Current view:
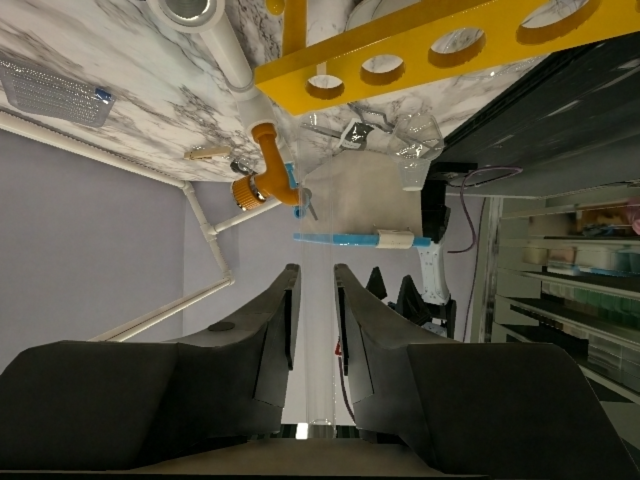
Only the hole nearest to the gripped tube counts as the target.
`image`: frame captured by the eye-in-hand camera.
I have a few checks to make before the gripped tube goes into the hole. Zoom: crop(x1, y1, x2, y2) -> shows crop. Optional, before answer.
crop(180, 20, 400, 240)
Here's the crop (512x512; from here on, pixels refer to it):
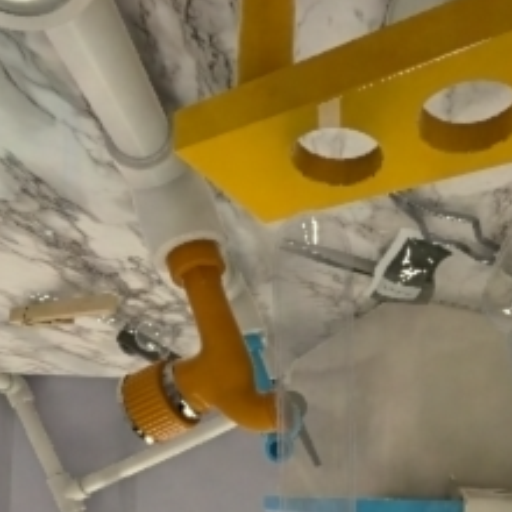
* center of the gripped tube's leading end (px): (311, 213)
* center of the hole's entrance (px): (337, 159)
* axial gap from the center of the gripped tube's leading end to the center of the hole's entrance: 13.0 mm
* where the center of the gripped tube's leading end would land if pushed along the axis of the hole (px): (313, 159)
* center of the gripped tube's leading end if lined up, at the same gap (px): (335, 213)

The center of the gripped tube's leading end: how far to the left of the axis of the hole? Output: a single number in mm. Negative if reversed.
5.8

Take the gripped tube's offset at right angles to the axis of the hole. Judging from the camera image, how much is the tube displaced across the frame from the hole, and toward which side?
5.8 mm toward the left

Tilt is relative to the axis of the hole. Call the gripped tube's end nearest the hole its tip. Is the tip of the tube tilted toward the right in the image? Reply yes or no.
no

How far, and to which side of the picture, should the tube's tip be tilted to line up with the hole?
4° to the right

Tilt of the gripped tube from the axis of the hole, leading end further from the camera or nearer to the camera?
nearer
